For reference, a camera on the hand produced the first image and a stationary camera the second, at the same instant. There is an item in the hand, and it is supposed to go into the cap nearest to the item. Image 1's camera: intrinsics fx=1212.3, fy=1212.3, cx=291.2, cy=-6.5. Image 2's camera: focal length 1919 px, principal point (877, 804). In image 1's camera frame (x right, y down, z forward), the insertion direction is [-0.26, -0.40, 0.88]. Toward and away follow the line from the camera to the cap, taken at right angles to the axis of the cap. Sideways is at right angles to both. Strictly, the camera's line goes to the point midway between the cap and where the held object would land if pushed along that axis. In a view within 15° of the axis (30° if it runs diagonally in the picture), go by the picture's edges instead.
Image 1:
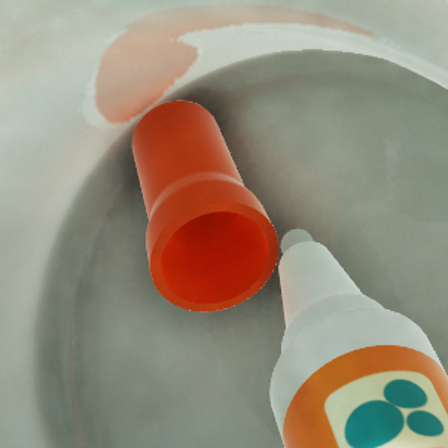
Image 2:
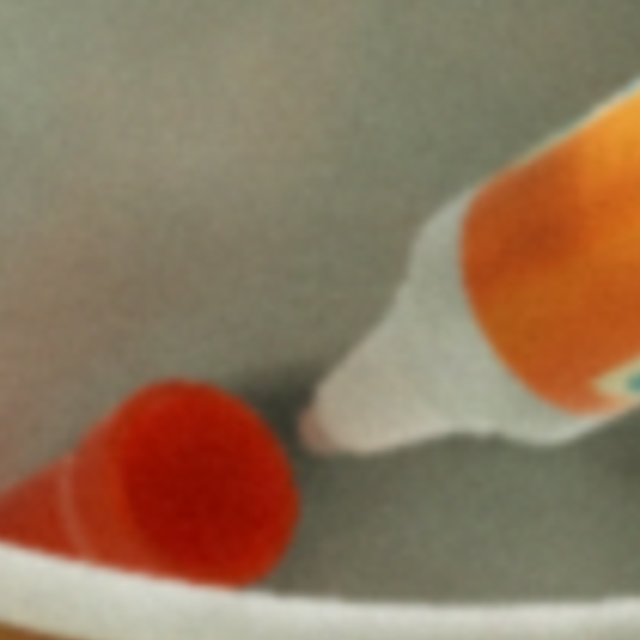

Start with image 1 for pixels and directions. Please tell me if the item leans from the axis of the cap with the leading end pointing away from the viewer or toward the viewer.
Away

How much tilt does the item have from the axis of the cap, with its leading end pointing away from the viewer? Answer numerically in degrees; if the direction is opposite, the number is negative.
+3

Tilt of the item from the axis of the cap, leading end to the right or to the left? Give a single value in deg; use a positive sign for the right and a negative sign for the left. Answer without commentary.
+1
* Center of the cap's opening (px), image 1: (215, 258)
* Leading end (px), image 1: (294, 239)
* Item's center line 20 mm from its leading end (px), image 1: (339, 347)
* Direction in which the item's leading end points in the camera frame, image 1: [-0.23, -0.37, 0.90]
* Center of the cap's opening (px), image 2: (204, 484)
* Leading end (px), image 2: (315, 434)
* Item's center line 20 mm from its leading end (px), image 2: (472, 345)
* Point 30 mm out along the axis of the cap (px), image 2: (462, 364)
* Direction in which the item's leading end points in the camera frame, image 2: [-0.73, 0.17, 0.66]
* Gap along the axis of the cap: 2 mm
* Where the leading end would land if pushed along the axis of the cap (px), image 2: (299, 441)
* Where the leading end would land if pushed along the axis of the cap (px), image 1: (289, 228)

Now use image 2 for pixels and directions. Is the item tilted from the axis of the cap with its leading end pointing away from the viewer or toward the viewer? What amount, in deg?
1° away
